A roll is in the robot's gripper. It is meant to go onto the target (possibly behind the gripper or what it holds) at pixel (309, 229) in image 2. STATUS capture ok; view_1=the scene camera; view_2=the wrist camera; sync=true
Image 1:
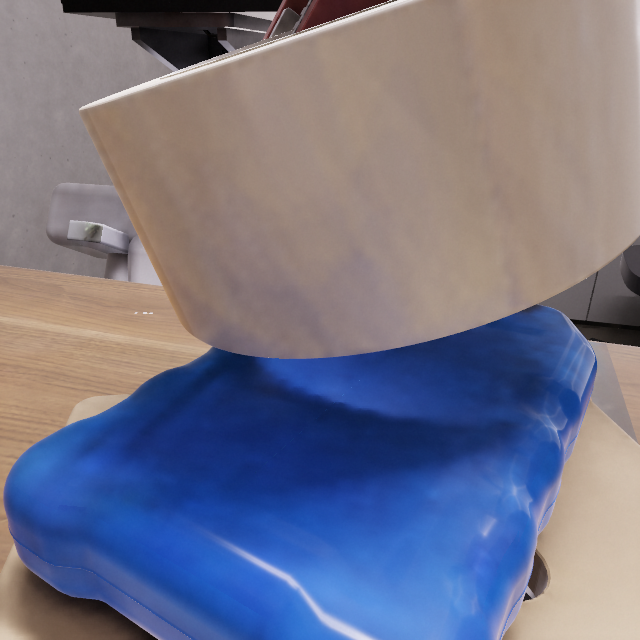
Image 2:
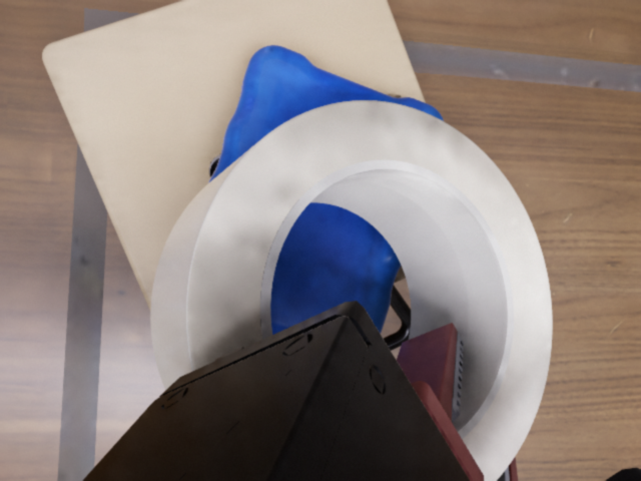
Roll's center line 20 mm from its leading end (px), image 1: [377, 145]

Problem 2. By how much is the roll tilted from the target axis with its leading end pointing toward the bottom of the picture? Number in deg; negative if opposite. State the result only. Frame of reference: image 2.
7.8

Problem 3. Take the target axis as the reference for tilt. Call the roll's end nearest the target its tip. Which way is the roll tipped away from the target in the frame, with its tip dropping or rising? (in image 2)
dropping
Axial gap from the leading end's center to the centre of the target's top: 26.6 mm
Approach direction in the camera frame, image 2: [-0.18, -0.01, 0.98]
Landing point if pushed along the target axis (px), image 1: [389, 317]
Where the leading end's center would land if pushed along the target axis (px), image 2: [308, 303]

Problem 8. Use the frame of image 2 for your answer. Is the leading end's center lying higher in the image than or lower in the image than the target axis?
Lower

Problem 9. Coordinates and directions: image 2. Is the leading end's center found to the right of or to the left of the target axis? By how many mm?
Left, 0.6 mm
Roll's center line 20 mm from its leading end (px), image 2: [347, 312]
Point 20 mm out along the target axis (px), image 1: [376, 286]
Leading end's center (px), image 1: [396, 222]
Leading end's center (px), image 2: [319, 312]
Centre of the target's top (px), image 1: [371, 367]
